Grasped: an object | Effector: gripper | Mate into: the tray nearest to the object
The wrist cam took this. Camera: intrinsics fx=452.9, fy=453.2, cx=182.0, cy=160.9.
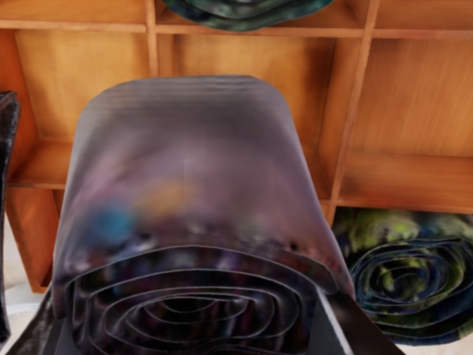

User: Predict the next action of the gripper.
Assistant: Tilt the object's tail end 10° to the left and 11° toward the viewer, pivoting on its leading end. Move the object 26.0 mm to the right and 1.1 mm toward the viewer. Then push it straight in.
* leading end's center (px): [185, 160]
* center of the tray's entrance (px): [251, 124]
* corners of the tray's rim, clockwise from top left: [155, 33], [364, 36], [330, 200], [165, 191]
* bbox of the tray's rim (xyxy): [155, 33, 364, 200]
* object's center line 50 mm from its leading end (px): [192, 273]
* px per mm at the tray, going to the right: 2.3
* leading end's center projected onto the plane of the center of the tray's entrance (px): [192, 121]
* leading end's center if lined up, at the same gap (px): [251, 164]
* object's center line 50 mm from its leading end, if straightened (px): [166, 253]
